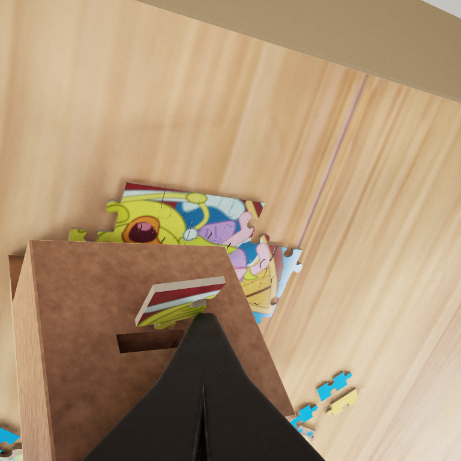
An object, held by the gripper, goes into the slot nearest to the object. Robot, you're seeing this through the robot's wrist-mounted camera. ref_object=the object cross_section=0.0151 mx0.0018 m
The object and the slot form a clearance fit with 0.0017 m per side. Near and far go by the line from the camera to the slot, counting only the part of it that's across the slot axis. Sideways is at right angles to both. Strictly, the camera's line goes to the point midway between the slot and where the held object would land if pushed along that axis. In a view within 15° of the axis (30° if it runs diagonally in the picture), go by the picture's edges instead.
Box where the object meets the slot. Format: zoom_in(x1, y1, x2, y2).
zoom_in(70, 220, 220, 370)
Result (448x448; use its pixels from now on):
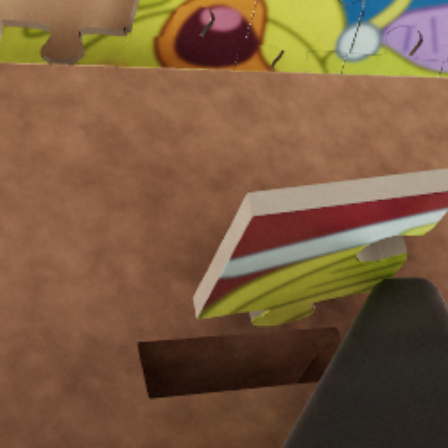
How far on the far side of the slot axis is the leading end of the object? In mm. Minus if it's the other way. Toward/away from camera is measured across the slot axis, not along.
0
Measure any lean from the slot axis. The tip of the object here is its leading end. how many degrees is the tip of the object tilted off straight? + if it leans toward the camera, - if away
-16°
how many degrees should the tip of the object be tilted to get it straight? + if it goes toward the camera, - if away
+16°
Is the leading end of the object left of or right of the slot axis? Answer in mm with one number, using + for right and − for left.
0
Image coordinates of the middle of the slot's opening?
(248, 360)
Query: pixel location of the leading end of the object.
(275, 314)
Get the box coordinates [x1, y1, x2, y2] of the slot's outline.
[136, 326, 353, 399]
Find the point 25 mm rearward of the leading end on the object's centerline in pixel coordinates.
(359, 191)
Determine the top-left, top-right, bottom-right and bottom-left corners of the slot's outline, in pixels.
(136, 342), (336, 326), (353, 378), (148, 399)
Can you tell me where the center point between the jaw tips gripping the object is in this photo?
(406, 334)
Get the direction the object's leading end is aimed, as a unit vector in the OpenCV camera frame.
[-0.34, 0.49, 0.80]
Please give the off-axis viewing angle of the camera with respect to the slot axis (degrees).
36°
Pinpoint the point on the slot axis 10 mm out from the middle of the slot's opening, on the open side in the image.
(289, 296)
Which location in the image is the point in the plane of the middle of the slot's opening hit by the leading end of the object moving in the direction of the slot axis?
(245, 361)
